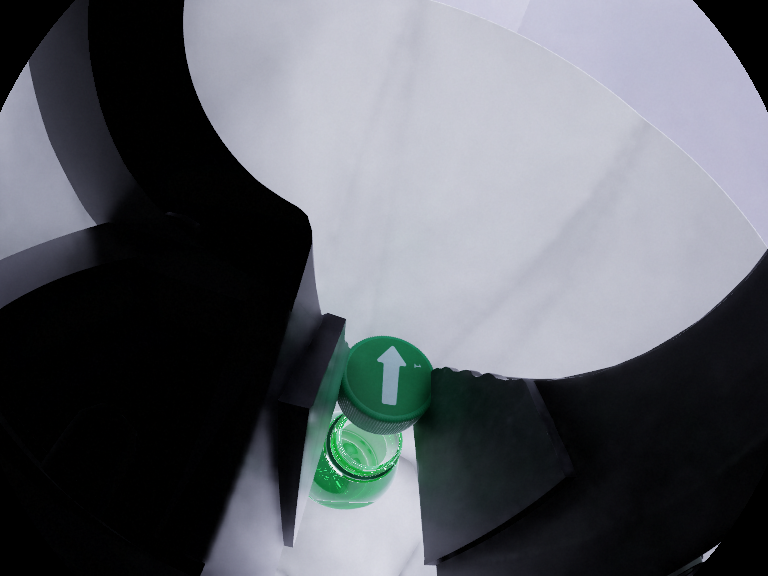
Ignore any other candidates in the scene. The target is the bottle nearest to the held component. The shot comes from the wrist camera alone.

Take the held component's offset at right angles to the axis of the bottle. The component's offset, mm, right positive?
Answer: -1 mm
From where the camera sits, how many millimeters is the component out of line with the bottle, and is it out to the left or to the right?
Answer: 1 mm, to the left
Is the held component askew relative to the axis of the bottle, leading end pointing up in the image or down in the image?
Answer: Down
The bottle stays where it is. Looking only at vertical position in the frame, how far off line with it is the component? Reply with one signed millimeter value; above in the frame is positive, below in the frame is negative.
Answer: +11 mm
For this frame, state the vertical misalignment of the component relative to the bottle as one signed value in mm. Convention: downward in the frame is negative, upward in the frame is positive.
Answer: +11 mm
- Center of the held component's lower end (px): [381, 392]
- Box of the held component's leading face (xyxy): [335, 353, 424, 435]
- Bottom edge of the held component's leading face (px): [381, 435]
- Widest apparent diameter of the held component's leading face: 91 px
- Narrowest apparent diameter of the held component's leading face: 79 px
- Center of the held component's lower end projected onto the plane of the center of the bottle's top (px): [369, 408]
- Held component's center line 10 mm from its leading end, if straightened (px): [389, 380]
